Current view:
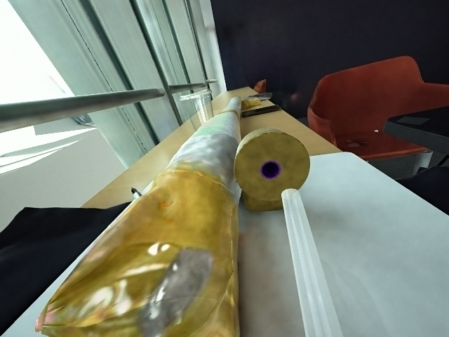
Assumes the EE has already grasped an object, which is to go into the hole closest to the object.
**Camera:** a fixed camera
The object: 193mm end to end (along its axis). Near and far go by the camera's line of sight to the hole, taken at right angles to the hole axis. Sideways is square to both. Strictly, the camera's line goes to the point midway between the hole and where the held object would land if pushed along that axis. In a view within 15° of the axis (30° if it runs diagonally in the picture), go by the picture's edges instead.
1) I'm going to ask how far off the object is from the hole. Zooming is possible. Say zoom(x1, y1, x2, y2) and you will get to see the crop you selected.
zoom(190, 100, 420, 330)
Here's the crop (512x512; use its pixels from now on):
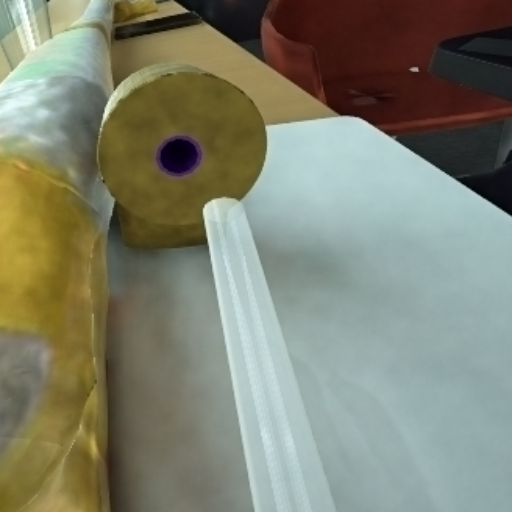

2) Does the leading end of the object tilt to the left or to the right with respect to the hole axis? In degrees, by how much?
Right, 12°

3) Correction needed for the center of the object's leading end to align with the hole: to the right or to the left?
Left

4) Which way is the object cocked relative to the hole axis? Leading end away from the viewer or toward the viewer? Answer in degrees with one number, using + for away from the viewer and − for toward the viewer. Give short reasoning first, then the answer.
If it were straight, the object would be seen about 35° from end-on
It's seen about 50° from end-on
Its rear end leans 50 - 35 = 15° away from the viewer, so its leading end points toward the viewer
Final answer: -15

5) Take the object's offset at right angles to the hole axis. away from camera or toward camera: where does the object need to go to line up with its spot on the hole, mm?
away from camera, 3.2 mm

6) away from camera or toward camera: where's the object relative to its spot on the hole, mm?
toward camera, 3.2 mm

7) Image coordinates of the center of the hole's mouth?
[178, 156]

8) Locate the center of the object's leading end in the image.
[223, 210]

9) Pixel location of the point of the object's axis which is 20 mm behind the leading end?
[257, 353]

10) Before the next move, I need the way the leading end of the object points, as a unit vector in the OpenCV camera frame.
[0.18, -0.63, 0.76]

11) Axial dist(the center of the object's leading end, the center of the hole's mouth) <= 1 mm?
No

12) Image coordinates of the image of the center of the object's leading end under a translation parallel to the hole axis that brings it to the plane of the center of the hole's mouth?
[183, 141]

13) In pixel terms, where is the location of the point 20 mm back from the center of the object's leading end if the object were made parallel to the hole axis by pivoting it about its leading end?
[286, 320]
